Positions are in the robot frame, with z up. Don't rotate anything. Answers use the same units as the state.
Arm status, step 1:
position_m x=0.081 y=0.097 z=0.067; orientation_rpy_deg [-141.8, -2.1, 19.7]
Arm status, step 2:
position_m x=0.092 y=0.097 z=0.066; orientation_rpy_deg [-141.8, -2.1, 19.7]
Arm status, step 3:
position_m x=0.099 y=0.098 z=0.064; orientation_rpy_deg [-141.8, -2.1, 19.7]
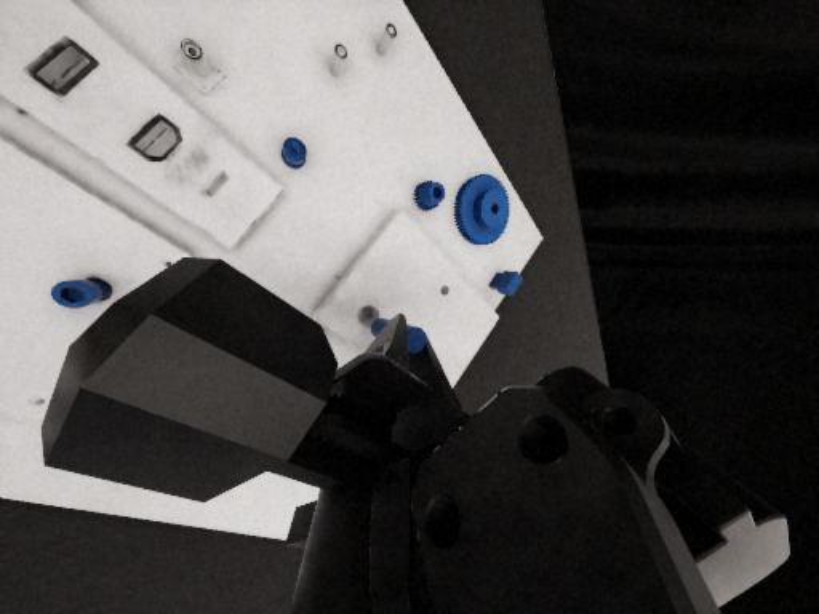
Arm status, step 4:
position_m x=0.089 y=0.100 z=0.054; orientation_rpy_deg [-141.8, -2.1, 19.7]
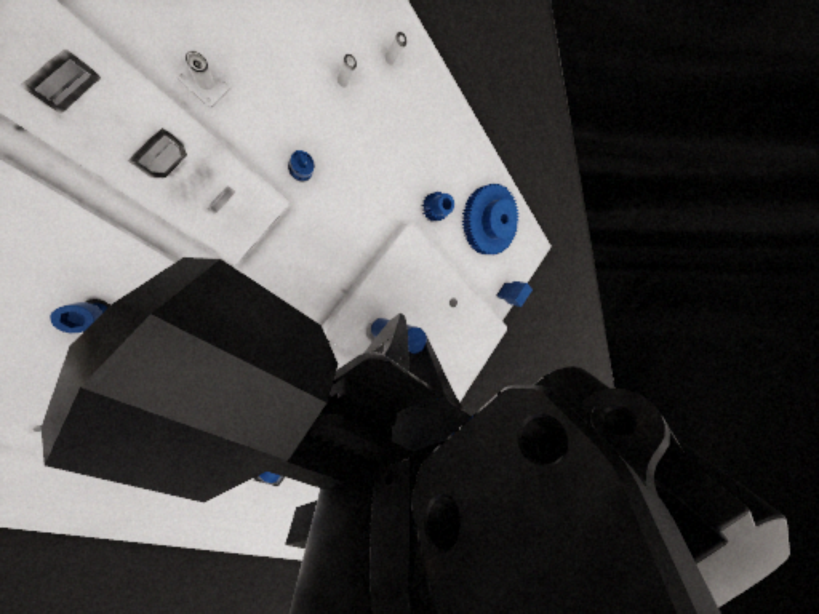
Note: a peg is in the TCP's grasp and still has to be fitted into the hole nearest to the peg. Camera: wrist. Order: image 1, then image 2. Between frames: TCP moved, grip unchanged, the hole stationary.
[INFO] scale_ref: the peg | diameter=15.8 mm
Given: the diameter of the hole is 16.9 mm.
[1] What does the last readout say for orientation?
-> [-141.8, -2.1, 19.7]

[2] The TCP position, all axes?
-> x=0.089 y=0.100 z=0.054

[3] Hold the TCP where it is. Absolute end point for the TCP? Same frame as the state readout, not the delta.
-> x=0.089 y=0.100 z=0.054

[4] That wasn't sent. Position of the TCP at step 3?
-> x=0.099 y=0.098 z=0.064
